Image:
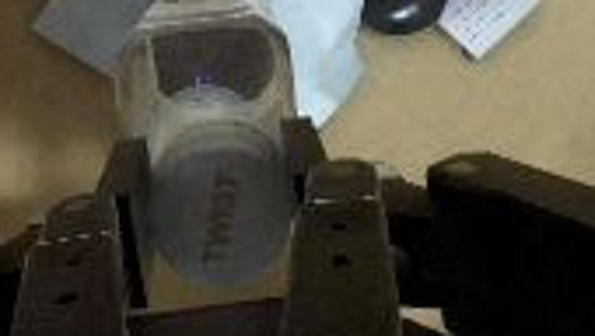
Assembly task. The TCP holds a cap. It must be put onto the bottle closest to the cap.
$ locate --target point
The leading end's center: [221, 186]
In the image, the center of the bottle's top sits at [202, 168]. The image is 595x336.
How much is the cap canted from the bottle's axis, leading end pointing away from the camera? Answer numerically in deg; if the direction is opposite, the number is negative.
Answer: 4
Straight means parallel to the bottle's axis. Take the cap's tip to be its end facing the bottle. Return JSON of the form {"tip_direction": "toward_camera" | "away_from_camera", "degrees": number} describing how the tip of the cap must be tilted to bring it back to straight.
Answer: {"tip_direction": "toward_camera", "degrees": 4}
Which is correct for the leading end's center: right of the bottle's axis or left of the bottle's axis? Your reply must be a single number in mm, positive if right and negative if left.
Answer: 4.9
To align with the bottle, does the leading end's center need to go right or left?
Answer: Left
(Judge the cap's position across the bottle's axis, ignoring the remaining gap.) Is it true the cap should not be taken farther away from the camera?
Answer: No
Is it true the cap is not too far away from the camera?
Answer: Yes
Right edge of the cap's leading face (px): [291, 188]
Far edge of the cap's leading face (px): [219, 254]
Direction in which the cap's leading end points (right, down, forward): [-0.01, -0.07, 1.00]
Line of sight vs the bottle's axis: 21°
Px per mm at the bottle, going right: 3.9
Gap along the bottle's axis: 17.3 mm
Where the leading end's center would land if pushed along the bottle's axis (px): [221, 160]
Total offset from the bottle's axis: 5.4 mm
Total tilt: 4°
